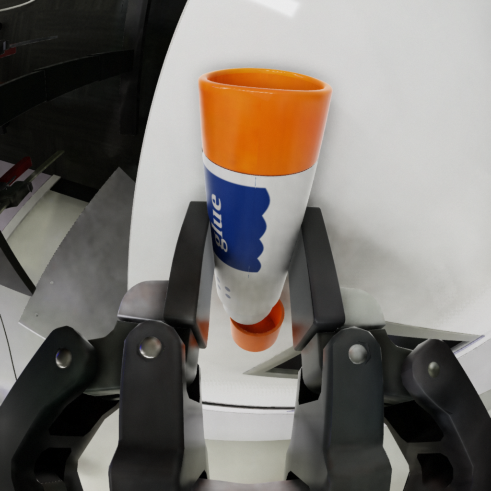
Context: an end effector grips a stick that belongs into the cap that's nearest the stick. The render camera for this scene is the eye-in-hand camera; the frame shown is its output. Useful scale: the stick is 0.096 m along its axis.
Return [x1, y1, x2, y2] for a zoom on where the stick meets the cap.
[110, 90, 390, 370]
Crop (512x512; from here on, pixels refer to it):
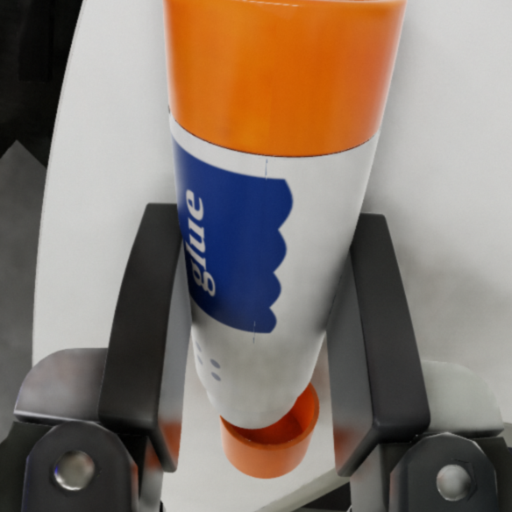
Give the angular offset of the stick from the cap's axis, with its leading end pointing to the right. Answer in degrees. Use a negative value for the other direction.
-1.2
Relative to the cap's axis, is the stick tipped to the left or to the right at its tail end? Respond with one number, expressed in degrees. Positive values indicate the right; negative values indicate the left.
+1.2
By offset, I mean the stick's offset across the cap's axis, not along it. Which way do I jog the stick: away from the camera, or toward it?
toward
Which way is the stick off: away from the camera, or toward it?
away
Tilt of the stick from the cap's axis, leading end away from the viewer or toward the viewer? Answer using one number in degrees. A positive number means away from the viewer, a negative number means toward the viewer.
+3.9
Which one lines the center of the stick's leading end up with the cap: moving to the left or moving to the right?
Right
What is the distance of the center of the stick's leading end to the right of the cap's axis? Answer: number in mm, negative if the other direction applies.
-4.9
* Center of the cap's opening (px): (269, 403)
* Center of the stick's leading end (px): (251, 391)
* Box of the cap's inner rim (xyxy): [223, 366, 314, 445]
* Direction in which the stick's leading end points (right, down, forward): [-0.03, 0.65, 0.76]
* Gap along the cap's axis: 4.6 mm
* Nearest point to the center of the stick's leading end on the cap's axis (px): (270, 395)
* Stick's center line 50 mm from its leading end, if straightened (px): (258, 244)
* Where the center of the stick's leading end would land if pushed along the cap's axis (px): (251, 400)
